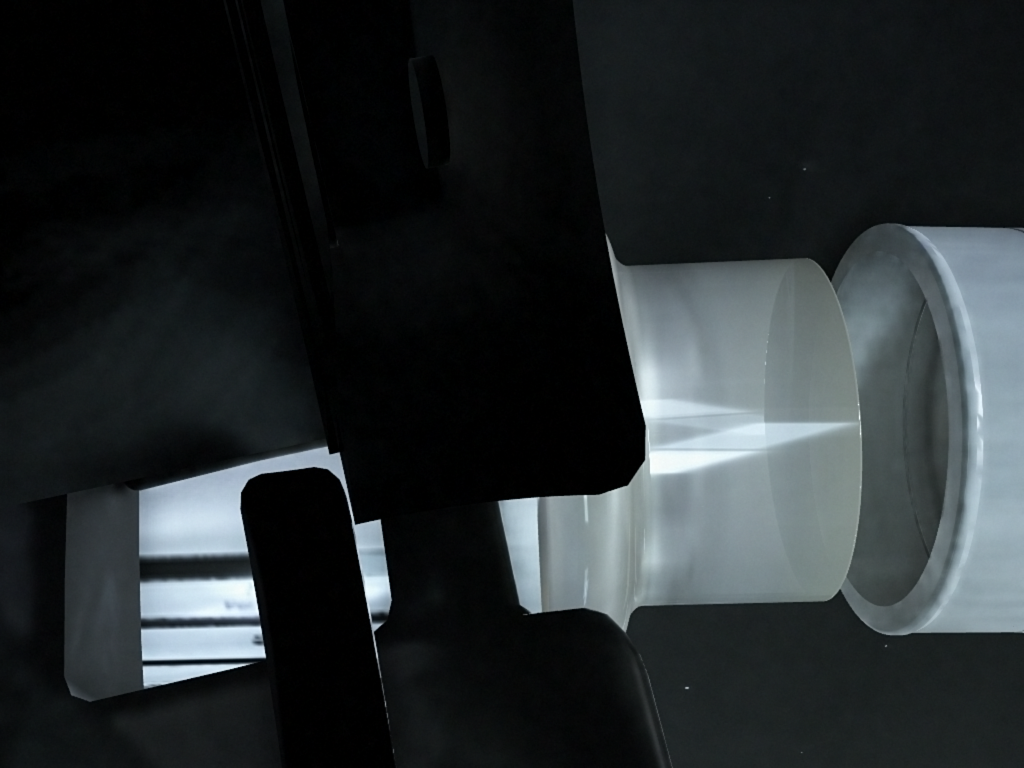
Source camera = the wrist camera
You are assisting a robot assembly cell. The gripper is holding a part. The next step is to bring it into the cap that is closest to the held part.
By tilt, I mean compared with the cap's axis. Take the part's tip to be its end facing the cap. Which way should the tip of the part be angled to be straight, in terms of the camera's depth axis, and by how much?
Away from the camera, 2°

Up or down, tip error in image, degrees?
Up 2°

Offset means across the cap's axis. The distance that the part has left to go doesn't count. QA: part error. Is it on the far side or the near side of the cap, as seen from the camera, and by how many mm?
Far side, 2.9 mm

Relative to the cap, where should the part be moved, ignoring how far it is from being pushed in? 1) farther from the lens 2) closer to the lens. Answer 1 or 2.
2
